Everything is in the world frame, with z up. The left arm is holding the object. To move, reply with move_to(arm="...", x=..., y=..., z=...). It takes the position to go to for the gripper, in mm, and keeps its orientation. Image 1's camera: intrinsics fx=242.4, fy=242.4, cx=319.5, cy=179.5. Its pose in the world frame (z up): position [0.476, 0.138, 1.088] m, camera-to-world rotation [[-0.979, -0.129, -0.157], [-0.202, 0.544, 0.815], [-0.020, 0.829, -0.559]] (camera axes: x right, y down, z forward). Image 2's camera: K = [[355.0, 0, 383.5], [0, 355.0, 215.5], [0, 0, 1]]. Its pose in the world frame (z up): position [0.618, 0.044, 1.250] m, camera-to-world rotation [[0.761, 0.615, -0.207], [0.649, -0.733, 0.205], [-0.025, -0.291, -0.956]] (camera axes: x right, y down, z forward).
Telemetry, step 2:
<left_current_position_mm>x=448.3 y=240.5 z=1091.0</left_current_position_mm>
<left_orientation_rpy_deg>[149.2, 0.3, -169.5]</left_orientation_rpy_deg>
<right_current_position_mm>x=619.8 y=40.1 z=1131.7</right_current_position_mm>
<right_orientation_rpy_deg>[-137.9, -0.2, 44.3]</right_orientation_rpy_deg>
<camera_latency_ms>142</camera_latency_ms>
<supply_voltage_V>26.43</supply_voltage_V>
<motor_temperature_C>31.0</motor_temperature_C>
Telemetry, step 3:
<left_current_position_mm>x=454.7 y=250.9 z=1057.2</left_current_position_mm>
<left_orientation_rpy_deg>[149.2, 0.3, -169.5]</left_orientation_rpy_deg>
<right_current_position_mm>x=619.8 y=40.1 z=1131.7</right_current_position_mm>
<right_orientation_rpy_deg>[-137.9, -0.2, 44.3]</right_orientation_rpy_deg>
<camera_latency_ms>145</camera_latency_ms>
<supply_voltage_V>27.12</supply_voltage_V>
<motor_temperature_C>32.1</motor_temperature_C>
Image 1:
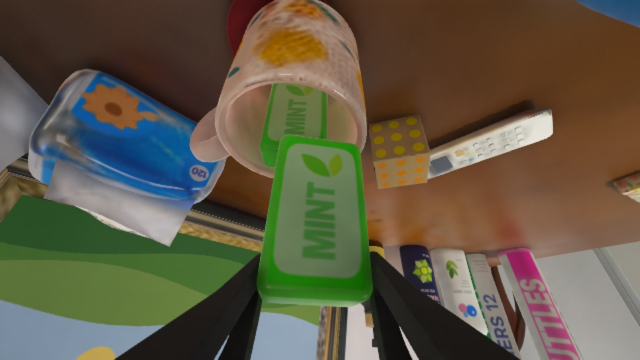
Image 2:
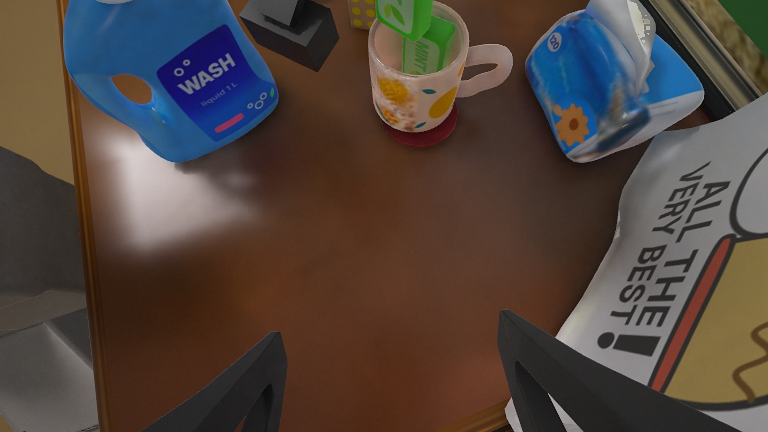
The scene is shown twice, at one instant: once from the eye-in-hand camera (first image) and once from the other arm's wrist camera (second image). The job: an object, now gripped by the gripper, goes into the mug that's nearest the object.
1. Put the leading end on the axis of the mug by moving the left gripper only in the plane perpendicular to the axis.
move_to(arm="left", x=471.4, y=254.3, z=1057.2)
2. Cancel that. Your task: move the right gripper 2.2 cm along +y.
move_to(arm="right", x=619.8, y=62.1, z=1131.7)
